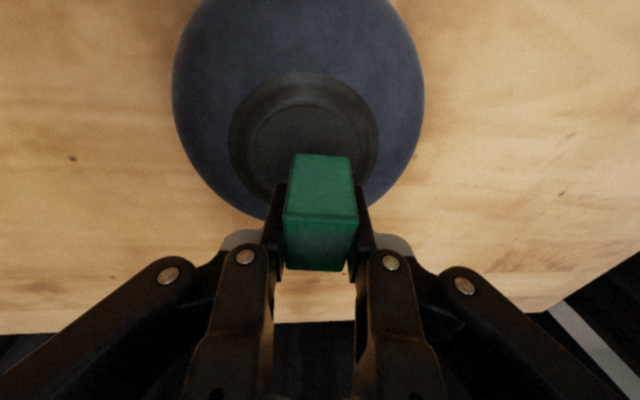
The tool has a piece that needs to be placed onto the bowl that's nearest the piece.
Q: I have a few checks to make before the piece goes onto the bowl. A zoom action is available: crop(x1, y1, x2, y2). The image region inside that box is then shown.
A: crop(140, 20, 400, 280)
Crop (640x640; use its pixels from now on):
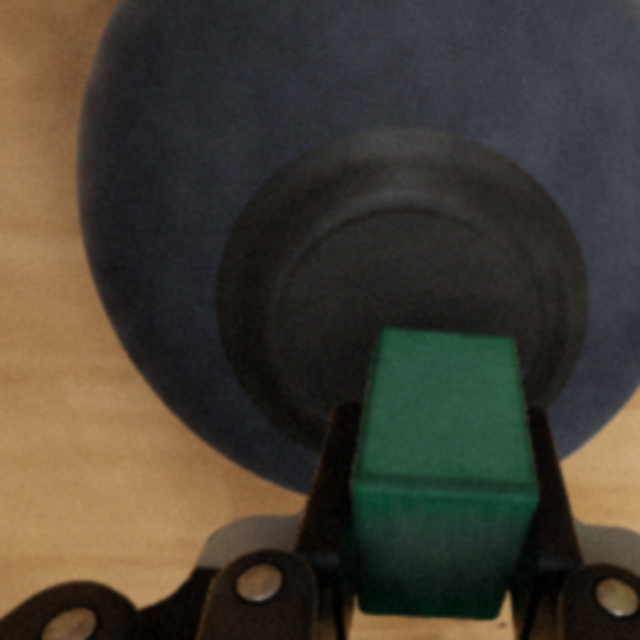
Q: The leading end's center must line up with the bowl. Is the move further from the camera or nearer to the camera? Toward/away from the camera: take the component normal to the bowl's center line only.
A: nearer
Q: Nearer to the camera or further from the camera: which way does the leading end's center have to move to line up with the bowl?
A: nearer
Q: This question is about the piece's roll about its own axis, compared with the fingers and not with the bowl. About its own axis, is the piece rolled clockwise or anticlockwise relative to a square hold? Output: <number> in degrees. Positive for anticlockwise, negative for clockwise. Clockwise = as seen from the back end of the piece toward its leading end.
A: -1.8
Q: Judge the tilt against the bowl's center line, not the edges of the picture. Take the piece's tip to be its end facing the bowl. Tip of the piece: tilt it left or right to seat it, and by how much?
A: Left by 5.4°
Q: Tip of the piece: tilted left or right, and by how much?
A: Right by 5.4°
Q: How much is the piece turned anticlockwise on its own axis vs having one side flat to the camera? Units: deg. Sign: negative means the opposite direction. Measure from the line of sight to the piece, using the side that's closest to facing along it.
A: -3.9
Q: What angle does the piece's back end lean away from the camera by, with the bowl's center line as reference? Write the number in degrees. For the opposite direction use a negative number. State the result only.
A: 6.0
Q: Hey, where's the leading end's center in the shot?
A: (439, 402)
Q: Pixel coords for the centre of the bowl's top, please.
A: (408, 342)
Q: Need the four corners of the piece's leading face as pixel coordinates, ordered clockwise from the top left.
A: (377, 322), (516, 333), (487, 465), (377, 458)
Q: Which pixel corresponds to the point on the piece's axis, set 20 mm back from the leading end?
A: (437, 474)
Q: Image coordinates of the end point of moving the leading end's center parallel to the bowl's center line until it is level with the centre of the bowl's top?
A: (435, 372)
